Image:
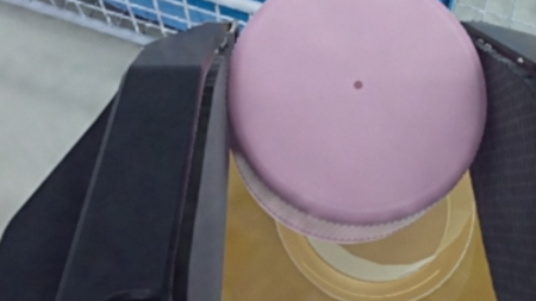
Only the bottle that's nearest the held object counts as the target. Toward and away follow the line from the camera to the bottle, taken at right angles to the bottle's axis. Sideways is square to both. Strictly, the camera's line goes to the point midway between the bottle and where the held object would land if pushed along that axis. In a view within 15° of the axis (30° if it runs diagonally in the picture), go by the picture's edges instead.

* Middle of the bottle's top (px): (388, 171)
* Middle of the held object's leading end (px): (342, 122)
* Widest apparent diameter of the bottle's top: 183 px
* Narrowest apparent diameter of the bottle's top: 171 px
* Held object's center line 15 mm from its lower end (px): (355, 92)
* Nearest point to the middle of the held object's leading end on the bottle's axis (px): (398, 154)
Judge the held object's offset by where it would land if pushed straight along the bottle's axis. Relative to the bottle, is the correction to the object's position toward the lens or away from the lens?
Toward the lens
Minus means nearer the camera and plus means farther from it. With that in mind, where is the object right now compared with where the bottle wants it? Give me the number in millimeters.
+0.6 mm
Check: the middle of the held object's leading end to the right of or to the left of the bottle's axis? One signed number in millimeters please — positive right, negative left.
-8.0
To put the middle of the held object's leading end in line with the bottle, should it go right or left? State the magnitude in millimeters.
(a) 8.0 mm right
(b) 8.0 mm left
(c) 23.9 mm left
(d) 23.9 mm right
a
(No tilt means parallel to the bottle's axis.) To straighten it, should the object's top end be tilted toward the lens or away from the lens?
Away from the lens, 3 degrees.
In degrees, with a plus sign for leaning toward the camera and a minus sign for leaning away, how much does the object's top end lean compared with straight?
+3°
